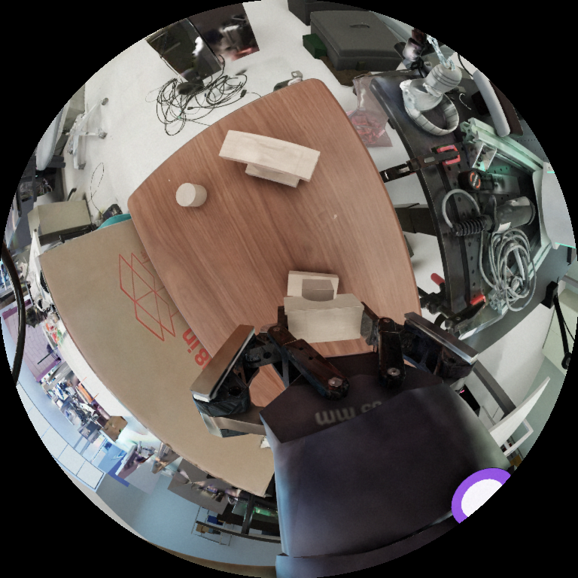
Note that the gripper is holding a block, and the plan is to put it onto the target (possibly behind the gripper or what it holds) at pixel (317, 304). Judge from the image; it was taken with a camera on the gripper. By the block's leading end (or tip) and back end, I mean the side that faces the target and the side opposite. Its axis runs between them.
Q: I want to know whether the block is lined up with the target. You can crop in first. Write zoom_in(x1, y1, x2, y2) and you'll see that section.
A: zoom_in(260, 260, 360, 360)
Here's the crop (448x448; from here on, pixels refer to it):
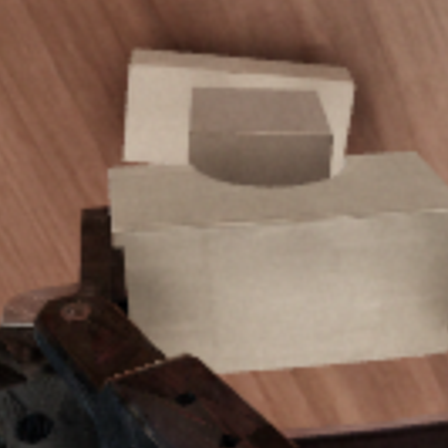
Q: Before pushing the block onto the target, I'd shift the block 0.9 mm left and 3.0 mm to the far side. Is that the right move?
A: No. That move goes the wrong way. Swing the block's back end 7.3 degrees left, pivoting on its leading end. Move the block 0.9 mm left and 3.0 mm to the near side. Then push it straight on.
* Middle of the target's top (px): [258, 201]
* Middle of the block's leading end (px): [265, 227]
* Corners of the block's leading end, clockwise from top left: [108, 166], [416, 150], [404, 280], [115, 300]
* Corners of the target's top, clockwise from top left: [186, 130], [335, 133], [323, 268], [184, 265]
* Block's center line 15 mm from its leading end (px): [280, 261]
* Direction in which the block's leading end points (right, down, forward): [-0.04, -0.31, 0.95]
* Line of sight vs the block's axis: 26.8 degrees
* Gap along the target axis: 5.8 mm
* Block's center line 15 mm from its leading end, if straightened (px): [270, 263]
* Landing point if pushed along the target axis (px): [264, 214]
